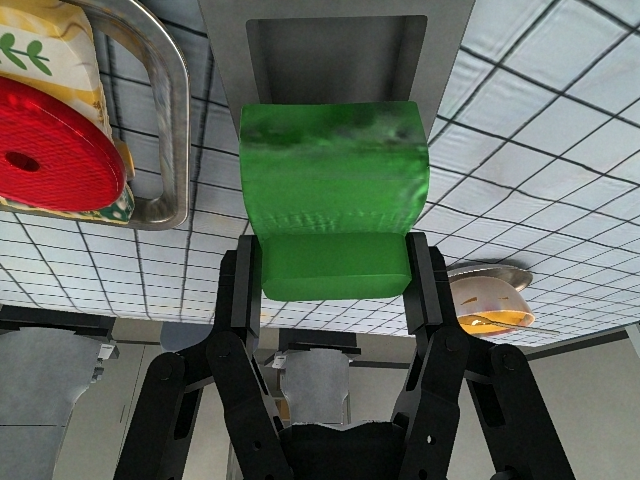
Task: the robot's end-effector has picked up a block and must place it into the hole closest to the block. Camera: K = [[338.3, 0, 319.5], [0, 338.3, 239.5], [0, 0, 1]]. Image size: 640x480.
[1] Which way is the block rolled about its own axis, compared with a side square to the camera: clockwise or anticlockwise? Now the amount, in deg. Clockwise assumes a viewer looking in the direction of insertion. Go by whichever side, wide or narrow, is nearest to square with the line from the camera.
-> clockwise, 4°
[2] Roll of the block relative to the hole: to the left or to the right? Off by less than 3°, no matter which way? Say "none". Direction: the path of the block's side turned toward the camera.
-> none
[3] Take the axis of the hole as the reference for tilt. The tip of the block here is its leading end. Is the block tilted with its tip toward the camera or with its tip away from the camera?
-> It's tilted 2° with its tip toward the camera.
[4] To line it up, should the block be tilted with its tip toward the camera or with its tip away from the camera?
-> Tilt it 2° with its tip away from the camera.
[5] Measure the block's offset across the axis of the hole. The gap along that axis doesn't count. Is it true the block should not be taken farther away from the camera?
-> Yes
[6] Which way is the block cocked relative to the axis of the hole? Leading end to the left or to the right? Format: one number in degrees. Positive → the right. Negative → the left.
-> -1
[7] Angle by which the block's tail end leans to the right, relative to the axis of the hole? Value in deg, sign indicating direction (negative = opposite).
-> 1
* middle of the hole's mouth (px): (334, 97)
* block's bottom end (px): (327, 160)
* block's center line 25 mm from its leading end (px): (329, 207)
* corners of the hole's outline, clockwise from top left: (243, 19), (430, 14), (396, 149), (269, 152)
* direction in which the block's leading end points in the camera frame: [-0.04, -0.88, 0.47]
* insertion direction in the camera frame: [-0.02, -0.86, 0.50]
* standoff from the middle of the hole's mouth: 24.8 mm
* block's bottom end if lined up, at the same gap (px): (336, 136)
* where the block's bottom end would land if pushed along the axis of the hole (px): (325, 121)
